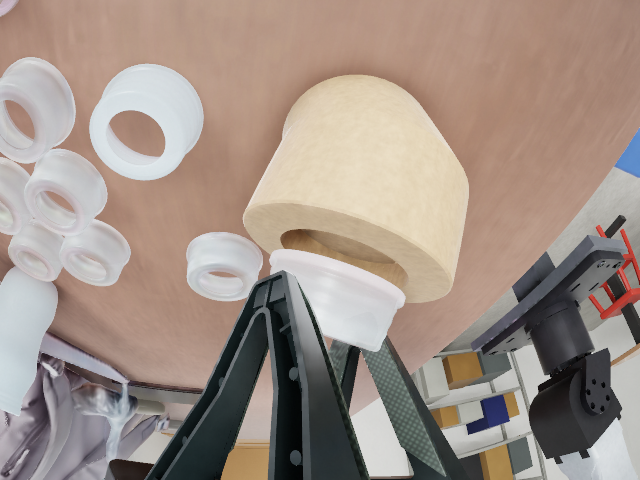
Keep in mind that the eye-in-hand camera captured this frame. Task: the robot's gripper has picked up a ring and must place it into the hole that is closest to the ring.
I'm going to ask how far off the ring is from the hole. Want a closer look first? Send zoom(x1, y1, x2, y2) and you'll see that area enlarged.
zoom(220, 110, 490, 380)
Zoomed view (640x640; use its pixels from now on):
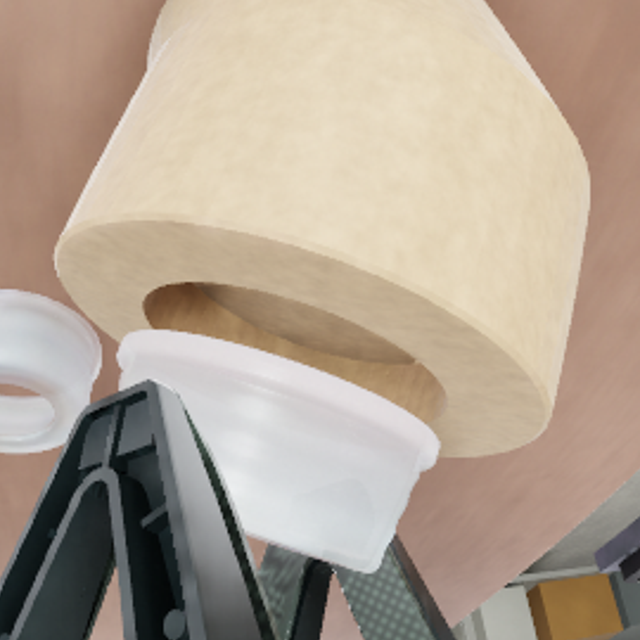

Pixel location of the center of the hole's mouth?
x=291, y=364

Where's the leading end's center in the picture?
x=279, y=398

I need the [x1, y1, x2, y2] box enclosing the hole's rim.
[142, 282, 447, 426]

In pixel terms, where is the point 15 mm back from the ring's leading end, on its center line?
x=242, y=504

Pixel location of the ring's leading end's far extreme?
x=270, y=423

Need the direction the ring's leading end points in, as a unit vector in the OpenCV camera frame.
[0.33, -0.90, 0.28]

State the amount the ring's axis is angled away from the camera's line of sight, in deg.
78.8°

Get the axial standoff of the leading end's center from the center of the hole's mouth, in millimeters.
6.6 mm

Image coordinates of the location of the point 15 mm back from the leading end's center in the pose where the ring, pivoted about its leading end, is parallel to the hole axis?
x=241, y=503

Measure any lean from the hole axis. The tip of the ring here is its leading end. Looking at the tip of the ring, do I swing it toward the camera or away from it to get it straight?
Away

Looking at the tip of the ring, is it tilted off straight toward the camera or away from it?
Toward

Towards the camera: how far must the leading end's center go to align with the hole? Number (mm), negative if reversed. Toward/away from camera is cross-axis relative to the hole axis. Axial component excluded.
-4.6

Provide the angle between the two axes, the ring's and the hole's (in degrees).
4.2°
